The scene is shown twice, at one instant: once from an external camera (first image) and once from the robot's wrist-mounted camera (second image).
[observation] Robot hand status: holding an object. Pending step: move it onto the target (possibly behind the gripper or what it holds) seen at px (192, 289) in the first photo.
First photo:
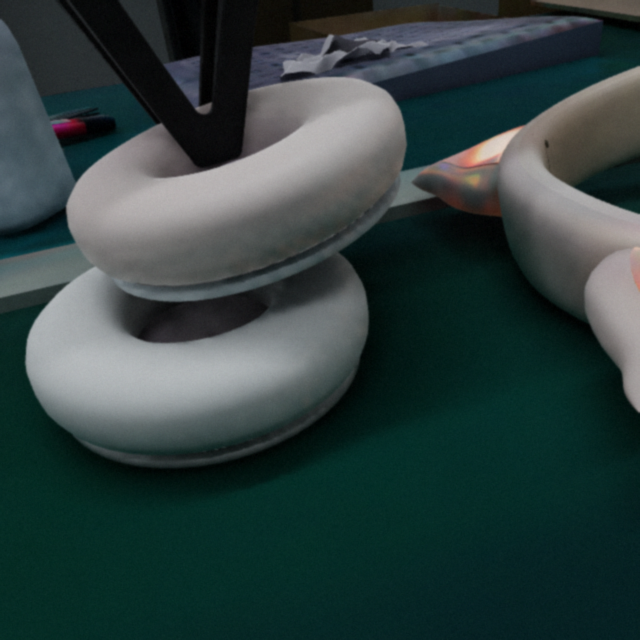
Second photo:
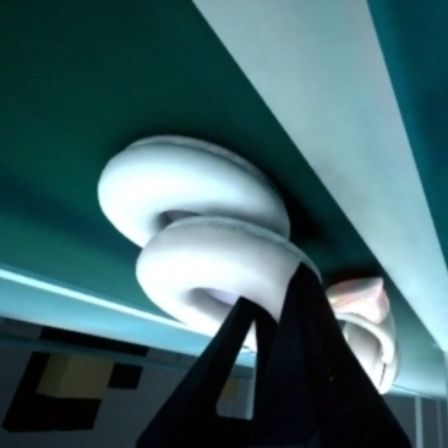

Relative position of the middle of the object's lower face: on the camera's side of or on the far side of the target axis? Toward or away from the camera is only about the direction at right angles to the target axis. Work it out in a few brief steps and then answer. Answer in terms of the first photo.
The first photo: leading end at (253, 215), target at (192, 289)
The second photo: leading end at (242, 273), target at (195, 241)
Let g be the gap along the axis, d the offset away from the first photo's camera, and s the offset to the right in the first photo
s ≈ 21.2 mm
In the first photo it looks 17.3 mm out along the axis: 0.89 g + 0.46 d - 0.03 s = 17.3
In the second photo it looks 9.7 mm out along the axis: 0.9 g - 0.34 d + 0.27 s = 9.7
Solving: g = 11.1 mm, d = 17.6 mm
Answer: Far side

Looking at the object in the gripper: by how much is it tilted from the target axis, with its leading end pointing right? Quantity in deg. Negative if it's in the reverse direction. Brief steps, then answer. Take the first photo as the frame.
Leading end at (253, 215)
20 mm back along its center line: (229, 151)
If it were straight, that would be at (242, 148)
The difference has a component of 12.9 px left
At about 3.6 px/mm, that's 12.9 / 3.6 = 3.6 mm
Its rear end leans asin(3.6 / 20) = 10° that way, so its leading end points right
Answer: 10

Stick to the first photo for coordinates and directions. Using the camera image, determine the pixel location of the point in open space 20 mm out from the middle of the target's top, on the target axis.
(176, 222)

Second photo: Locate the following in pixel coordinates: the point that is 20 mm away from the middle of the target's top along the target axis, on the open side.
(186, 275)

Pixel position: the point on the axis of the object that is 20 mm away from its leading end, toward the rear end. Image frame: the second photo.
(231, 305)

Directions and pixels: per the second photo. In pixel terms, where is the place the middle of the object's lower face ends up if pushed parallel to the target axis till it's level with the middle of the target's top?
(245, 255)

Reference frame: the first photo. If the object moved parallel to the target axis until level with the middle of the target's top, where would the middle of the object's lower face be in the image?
(259, 248)

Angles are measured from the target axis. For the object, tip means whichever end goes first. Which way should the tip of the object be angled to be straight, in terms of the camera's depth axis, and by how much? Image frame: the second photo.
Toward the camera, 7°

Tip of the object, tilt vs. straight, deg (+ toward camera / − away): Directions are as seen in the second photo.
-7°
